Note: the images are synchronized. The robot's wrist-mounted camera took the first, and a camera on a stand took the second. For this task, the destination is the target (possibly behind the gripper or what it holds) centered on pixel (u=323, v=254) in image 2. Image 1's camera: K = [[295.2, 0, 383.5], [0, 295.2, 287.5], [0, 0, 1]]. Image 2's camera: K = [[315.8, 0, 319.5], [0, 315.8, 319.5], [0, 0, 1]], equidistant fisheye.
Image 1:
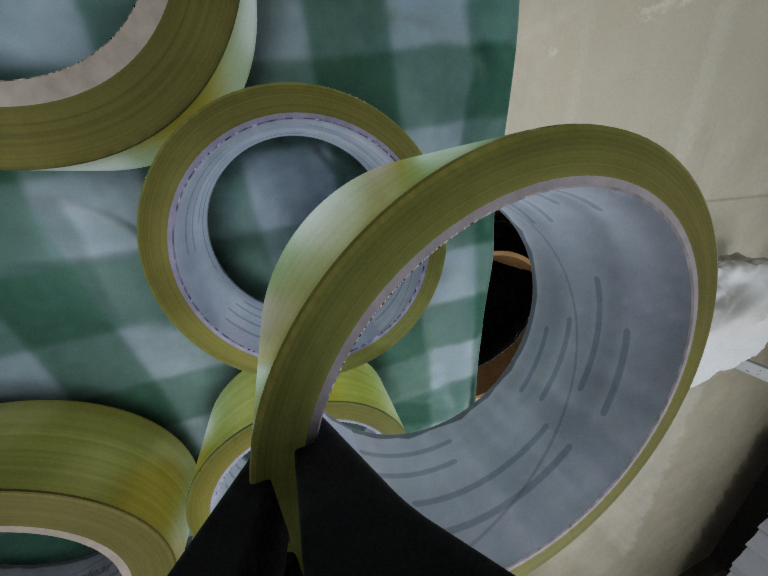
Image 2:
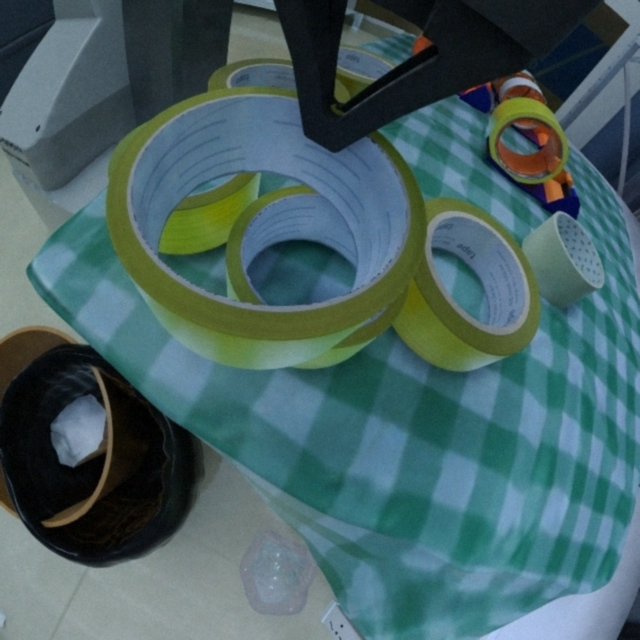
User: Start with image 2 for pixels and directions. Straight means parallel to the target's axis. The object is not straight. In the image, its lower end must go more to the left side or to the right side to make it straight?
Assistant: right

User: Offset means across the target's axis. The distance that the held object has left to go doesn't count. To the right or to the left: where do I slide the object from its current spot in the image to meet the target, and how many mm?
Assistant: To the right, 26.1 mm

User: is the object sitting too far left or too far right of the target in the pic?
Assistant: too far left

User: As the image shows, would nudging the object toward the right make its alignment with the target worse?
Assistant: No

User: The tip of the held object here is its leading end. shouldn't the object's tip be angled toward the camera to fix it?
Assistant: yes

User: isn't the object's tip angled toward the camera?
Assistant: no

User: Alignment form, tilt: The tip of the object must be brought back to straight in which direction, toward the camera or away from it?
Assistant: The tip must be brought back 3° toward the camera.

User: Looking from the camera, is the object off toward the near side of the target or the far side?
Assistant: Near side

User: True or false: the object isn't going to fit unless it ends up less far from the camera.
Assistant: False

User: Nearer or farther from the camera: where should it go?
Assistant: farther
